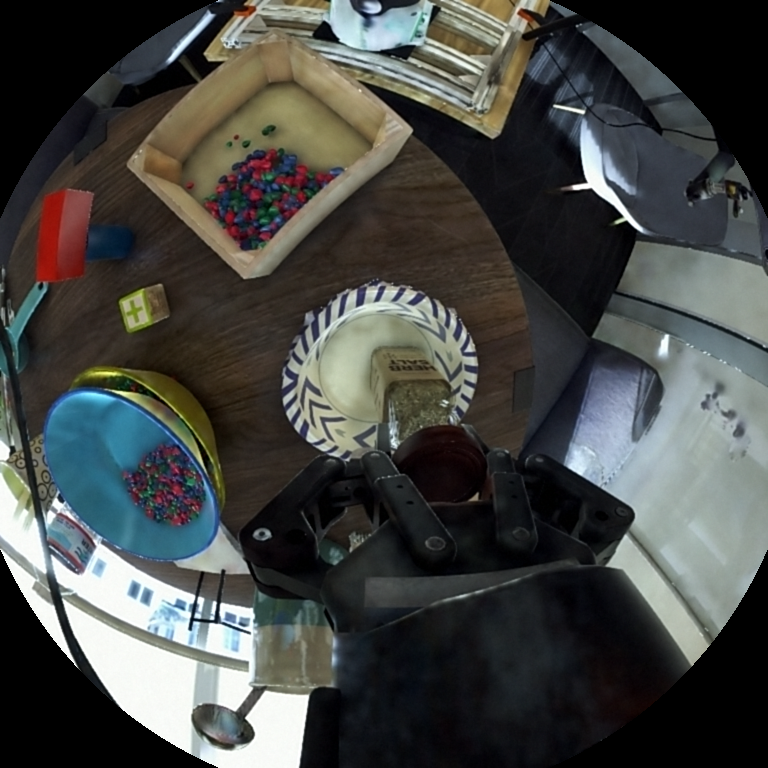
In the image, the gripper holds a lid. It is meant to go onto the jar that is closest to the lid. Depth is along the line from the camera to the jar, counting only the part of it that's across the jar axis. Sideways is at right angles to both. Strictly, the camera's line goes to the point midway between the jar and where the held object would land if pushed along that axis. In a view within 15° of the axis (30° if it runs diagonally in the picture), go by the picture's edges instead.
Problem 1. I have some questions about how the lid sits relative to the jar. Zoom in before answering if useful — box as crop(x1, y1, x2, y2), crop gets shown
crop(350, 370, 530, 550)
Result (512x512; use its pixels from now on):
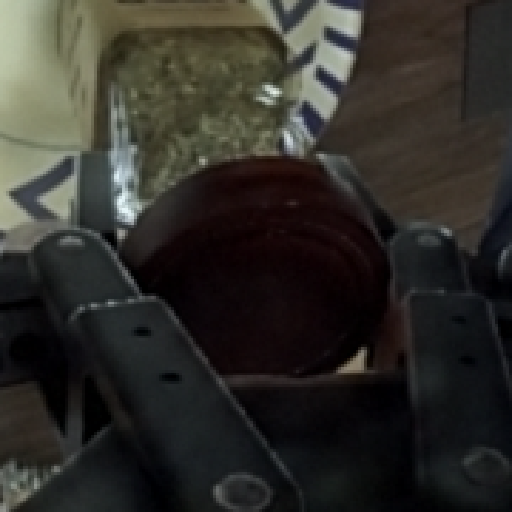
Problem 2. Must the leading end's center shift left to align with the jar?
No
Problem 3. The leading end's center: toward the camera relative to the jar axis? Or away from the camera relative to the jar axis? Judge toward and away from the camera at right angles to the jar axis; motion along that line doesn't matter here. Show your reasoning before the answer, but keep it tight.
Leading end at x=246, y=263, jar at x=232, y=200
Gap along the axis ≈ 24.3 mm
Pushed straight on, it lands at x=206, y=182
Its miss has a component of 28.6 px toward the camera
Scale that way ≈ 4.06 px/mm
Offset = 28.6 / 4.06 = 7.0 mm
Answer: Toward
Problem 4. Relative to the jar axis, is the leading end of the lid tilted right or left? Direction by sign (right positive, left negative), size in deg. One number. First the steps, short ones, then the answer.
Leading end at x=246, y=263
10 mm back along its center line: x=257, y=305
If it were straight, that would be at x=266, y=303
The difference has a component of 9.0 px left
At about 6.51 px/mm, that's 9.0 / 6.51 = 1.4 mm
Its back end leans asin(1.4 / 10) = 8° that way, so its leading end points right
Answer: 8
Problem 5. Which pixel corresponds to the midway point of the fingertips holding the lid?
x=207, y=192
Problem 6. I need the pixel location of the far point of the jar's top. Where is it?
x=263, y=261
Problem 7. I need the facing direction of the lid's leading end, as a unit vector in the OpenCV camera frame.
[-0.02, -0.42, 0.91]
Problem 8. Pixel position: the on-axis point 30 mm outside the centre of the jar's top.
x=287, y=303
